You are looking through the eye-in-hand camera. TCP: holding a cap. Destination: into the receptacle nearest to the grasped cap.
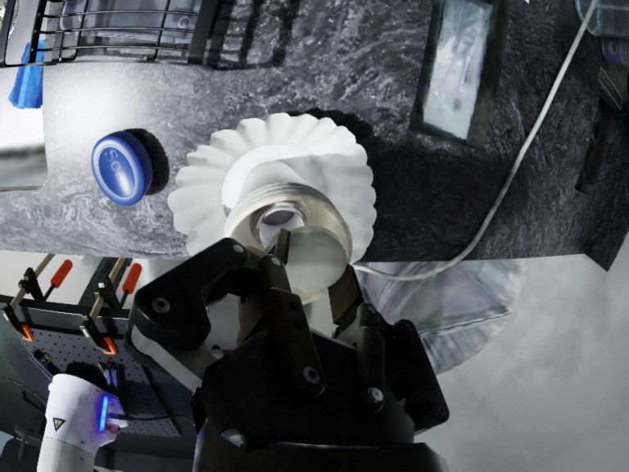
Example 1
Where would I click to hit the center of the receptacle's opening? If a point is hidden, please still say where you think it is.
(288, 258)
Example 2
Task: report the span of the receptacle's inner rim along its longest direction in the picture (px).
123 px
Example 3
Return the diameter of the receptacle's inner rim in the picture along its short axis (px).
102 px
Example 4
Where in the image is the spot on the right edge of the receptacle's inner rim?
(347, 239)
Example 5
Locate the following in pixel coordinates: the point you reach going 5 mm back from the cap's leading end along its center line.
(310, 261)
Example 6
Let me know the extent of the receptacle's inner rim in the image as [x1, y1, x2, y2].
[226, 200, 348, 304]
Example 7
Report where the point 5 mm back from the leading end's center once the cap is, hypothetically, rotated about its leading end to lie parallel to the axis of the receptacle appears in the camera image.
(312, 261)
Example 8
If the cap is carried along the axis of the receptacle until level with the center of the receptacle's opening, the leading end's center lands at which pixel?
(308, 250)
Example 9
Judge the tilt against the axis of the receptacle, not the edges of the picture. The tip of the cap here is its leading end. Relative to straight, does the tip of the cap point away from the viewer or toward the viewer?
away
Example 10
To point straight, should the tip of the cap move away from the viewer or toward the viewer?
toward
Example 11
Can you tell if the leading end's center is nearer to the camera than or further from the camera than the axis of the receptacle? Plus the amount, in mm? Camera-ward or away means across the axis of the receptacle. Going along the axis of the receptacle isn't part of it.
nearer, 1 mm
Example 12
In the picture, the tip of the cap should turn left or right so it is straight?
left
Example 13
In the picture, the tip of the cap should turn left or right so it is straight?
left
